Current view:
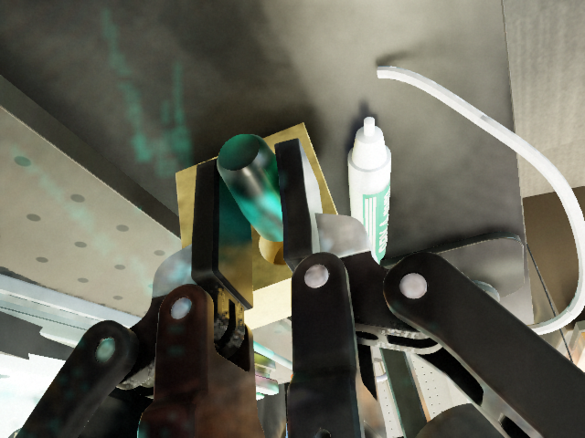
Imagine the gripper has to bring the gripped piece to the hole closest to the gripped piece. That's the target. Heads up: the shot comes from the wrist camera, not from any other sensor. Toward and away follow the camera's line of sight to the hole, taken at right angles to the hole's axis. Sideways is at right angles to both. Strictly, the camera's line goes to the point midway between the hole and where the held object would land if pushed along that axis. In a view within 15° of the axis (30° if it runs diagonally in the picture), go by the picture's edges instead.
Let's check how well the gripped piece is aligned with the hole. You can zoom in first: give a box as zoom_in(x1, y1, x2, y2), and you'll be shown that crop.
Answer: zoom_in(200, 110, 390, 300)
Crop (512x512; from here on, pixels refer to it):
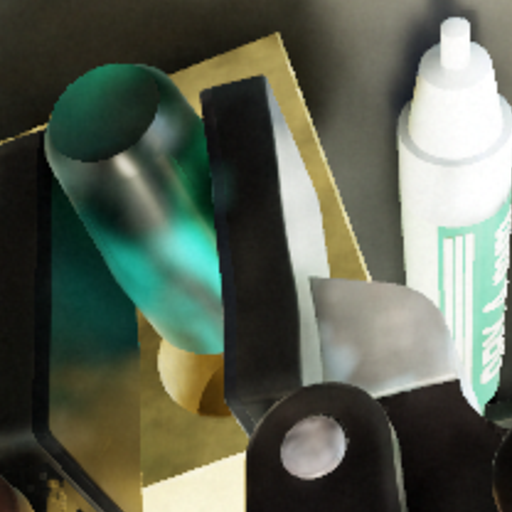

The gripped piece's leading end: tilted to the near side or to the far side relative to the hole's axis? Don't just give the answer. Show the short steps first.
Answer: If it were straight, the gripped piece would be seen about 39° from end-on
It's seen about 35° from end-on
Its back end leans 39 - 35 = 4° to the near side, so its leading end points to the far side
Answer: far side

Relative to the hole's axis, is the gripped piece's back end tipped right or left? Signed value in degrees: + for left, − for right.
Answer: 4

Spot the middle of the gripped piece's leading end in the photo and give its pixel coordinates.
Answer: (217, 284)

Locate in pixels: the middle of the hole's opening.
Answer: (233, 346)

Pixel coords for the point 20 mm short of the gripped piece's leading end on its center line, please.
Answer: (152, 194)

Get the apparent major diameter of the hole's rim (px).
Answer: 160 px

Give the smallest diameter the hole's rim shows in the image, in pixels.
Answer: 127 px

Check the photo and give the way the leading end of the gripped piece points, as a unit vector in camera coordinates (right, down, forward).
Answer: [0.31, 0.46, 0.83]

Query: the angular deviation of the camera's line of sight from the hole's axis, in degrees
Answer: 36°

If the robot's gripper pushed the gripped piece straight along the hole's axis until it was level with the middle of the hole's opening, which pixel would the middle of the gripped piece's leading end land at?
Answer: (242, 329)

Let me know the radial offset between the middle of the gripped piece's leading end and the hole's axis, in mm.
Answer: 2.6 mm
